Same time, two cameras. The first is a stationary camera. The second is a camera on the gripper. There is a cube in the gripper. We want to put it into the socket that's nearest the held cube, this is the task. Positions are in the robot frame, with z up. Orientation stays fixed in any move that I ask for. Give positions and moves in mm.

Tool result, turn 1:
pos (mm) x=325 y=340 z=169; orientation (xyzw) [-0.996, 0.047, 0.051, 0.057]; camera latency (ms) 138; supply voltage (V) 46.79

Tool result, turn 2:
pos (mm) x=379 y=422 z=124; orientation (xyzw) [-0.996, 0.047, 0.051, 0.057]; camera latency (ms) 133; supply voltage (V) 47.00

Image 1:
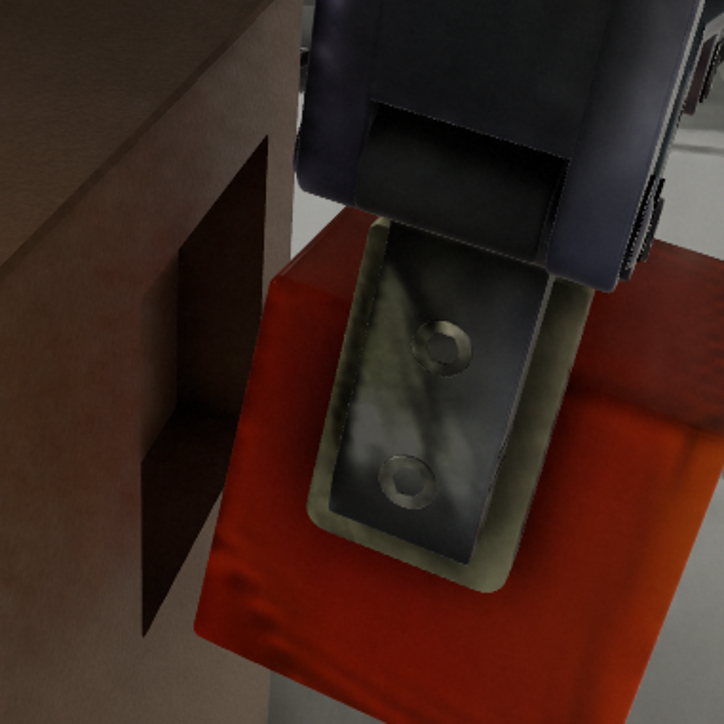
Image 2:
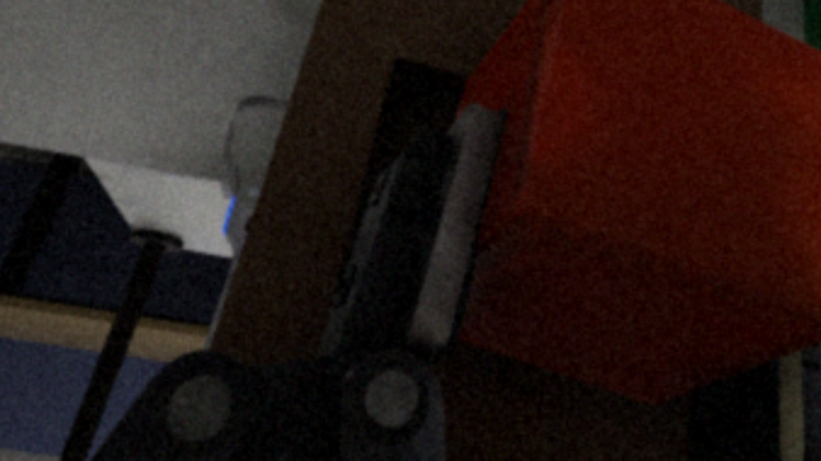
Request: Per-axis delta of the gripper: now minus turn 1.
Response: x=54 y=82 z=-45
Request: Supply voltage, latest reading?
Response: 47.00 V
